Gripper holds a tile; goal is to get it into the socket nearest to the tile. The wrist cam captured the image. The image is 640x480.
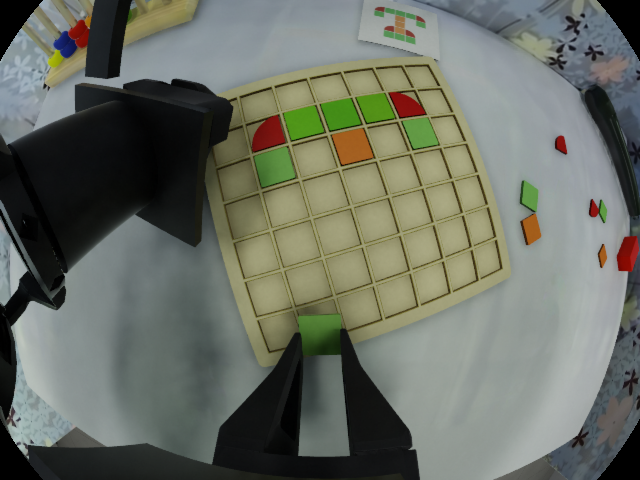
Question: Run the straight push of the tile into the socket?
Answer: Not yet. Swing the tile's rear end 9.7 degrees right and 5.3 degrees away from the camera, pivoting on its leading end. Roll it 12.2 degrees counterclockwise, as seen from its rear end. Move the tile 0.6 mm right and 0.5 mm away from the camera. Then guide it straight in.
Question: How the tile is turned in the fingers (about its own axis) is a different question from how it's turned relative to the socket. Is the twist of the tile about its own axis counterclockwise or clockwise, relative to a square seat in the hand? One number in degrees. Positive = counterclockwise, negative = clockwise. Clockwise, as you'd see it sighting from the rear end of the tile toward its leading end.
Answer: +0.8
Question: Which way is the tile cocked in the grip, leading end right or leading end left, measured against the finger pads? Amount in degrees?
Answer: Hard to tell from this view: probably between 6.0 degrees left and 31.0 degrees right. I'd look again from closer, or from another side.
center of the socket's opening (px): (320, 322)
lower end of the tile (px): (321, 334)
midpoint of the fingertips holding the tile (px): (320, 336)
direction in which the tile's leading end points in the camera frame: [0.14, 0.10, 0.99]
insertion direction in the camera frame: [-0.04, 0.03, 1.00]
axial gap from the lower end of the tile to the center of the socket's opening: 26.9 mm
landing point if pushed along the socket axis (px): (319, 321)
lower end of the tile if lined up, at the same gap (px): (322, 334)
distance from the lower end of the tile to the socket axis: 0.8 mm
